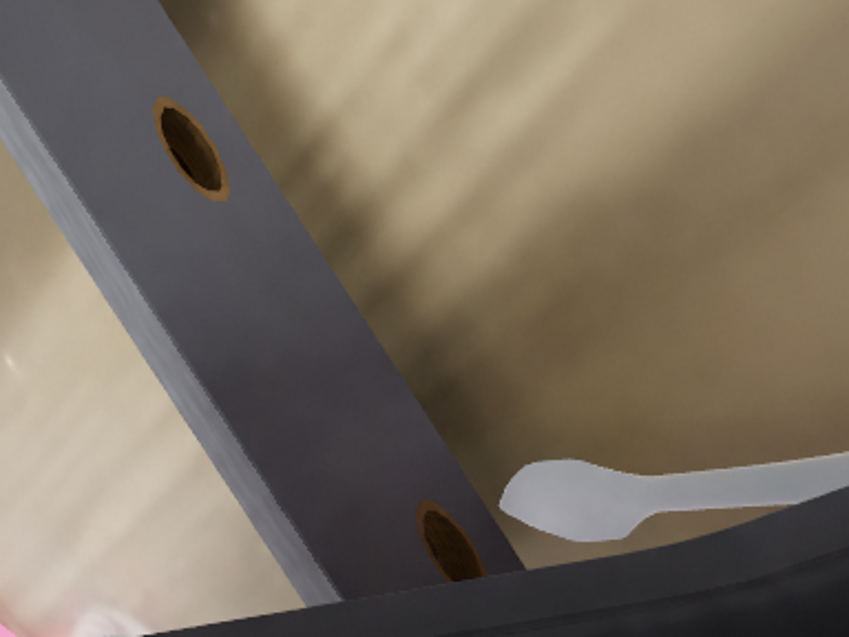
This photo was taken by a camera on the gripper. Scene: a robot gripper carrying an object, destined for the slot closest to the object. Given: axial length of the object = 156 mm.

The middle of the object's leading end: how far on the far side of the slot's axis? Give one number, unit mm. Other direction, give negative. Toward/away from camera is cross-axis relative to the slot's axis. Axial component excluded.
-3.6
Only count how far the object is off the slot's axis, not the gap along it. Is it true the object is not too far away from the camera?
Yes
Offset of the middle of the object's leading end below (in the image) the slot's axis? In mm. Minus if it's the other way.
-4.5
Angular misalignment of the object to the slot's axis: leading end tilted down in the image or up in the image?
Down
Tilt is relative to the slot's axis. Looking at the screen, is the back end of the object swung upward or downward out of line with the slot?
upward
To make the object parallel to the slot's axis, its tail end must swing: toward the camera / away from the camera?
Toward
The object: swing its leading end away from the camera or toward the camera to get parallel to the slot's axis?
Away
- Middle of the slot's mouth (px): (452, 552)
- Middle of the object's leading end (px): (500, 507)
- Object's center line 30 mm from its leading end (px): (733, 485)
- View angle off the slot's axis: 17°
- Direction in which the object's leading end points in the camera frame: [-0.53, 0.24, 0.81]
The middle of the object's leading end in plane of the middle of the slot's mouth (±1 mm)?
No
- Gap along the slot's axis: 22.9 mm
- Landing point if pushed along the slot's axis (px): (423, 499)
